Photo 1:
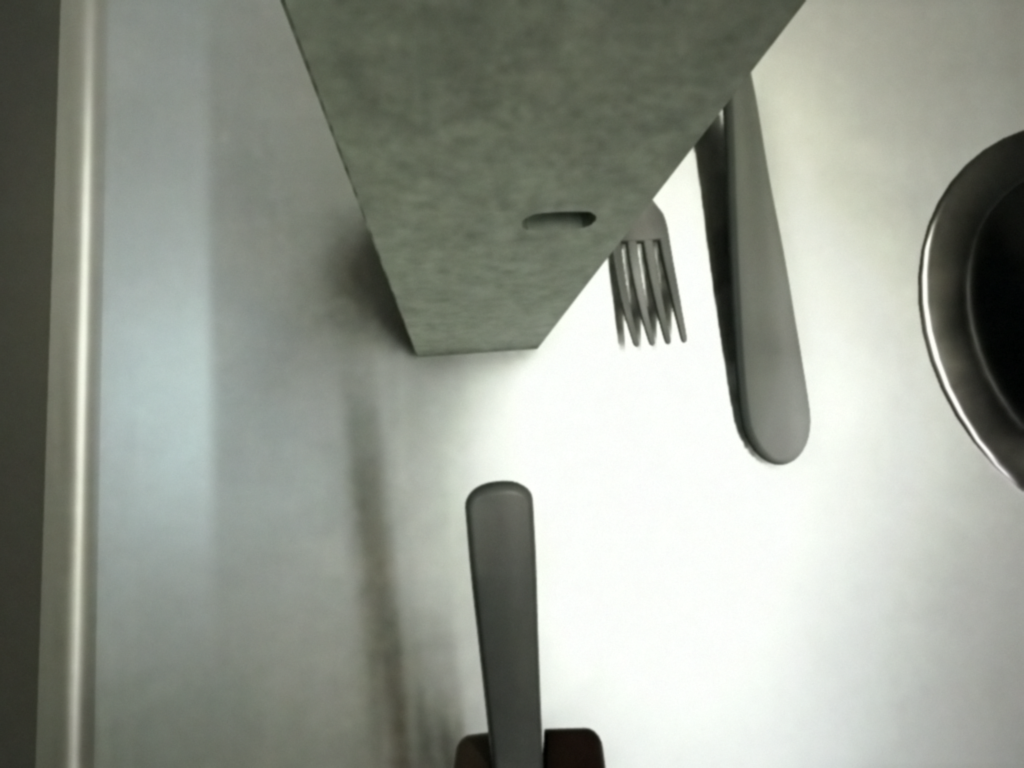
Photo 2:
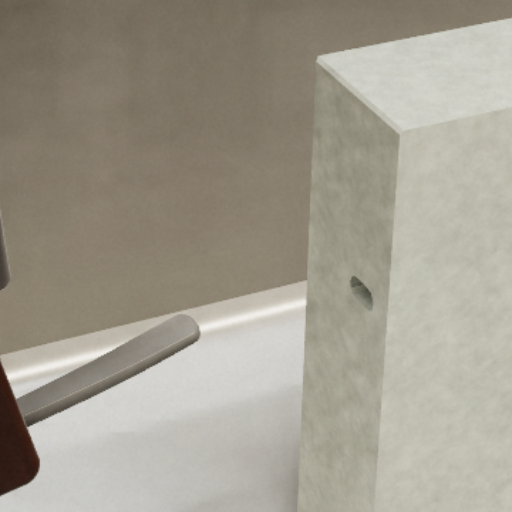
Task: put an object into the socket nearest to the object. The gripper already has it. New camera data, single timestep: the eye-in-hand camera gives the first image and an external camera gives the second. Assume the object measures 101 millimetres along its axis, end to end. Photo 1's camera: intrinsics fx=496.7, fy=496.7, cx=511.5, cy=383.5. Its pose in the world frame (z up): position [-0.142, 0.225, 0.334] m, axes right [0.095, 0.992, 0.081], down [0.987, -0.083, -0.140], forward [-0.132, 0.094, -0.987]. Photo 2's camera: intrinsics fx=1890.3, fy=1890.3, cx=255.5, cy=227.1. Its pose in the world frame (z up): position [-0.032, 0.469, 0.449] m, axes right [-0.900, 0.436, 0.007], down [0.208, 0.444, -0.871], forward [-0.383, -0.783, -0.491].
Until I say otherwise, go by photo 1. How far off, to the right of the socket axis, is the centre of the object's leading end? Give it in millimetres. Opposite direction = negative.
-9
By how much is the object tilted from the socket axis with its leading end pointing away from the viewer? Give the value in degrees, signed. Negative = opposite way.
-17
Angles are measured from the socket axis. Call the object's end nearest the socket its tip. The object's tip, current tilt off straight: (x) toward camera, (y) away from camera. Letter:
x
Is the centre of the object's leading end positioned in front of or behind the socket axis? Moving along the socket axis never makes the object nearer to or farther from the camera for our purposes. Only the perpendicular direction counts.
Behind
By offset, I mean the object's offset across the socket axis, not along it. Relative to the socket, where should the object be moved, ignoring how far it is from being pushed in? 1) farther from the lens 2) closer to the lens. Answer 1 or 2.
2
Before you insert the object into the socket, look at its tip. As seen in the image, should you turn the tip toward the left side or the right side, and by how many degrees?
The left side, 3 degrees
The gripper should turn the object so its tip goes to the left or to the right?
So the tip goes to the left.
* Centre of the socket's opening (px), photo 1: (559, 221)
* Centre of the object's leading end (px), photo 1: (497, 482)
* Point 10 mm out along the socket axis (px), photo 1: (569, 314)
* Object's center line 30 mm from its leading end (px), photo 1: (515, 734)
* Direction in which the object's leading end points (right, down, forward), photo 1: [-0.06, -0.98, -0.17]
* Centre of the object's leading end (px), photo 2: (196, 323)
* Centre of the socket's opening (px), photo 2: (361, 293)
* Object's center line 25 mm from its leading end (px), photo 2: (62, 395)
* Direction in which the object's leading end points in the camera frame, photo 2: [0.86, -0.46, 0.21]
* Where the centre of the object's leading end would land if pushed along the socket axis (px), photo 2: (336, 288)
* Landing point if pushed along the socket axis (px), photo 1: (476, 241)
